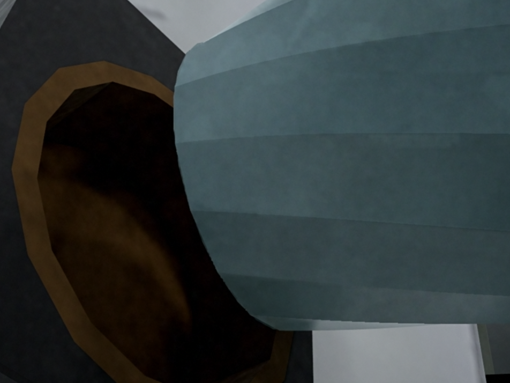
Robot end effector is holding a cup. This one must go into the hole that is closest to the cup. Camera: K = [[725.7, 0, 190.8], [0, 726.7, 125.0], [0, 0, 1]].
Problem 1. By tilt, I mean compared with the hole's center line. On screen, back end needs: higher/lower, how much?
Higher, 12°
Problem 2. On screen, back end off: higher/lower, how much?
Lower, 12°
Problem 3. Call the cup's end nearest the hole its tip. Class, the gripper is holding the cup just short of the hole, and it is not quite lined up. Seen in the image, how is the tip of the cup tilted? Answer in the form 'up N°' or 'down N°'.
up 12°
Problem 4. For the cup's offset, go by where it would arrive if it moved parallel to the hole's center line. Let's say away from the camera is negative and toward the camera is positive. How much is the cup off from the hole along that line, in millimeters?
-4 mm
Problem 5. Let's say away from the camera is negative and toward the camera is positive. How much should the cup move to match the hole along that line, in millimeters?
+4 mm
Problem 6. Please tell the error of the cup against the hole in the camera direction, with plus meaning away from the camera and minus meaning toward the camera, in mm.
+4 mm
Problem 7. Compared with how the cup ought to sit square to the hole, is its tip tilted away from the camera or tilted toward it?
Toward it
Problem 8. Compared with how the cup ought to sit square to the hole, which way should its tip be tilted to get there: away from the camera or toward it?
Away from the camera
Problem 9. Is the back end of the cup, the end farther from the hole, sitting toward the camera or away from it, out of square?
Away from it
